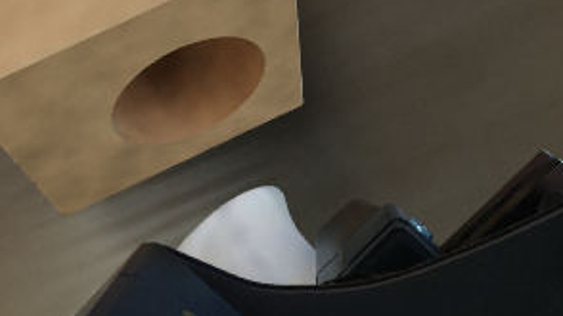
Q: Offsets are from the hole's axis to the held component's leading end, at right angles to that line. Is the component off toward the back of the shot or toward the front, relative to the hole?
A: Toward the back
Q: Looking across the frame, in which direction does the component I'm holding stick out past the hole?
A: To the left.
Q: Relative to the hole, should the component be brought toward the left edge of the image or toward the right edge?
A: It should be brought toward the right edge.
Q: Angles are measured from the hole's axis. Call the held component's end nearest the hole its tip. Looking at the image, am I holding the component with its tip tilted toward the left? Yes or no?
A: Yes
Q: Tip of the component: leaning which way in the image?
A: Left
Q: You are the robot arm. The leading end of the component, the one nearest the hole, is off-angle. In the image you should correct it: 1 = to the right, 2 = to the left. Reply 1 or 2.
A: 1
